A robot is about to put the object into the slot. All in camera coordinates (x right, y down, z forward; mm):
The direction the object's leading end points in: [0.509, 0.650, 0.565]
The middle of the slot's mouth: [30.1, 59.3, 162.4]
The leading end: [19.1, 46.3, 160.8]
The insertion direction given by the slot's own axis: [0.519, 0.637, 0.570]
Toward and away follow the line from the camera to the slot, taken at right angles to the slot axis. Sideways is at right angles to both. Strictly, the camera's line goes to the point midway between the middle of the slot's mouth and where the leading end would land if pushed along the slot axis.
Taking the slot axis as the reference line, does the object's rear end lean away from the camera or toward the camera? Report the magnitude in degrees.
Away, 0.2°

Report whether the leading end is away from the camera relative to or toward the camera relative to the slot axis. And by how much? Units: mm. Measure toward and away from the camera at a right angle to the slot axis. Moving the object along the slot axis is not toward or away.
Away, 8.4 mm

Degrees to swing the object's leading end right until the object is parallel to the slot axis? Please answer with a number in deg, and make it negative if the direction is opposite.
1.0
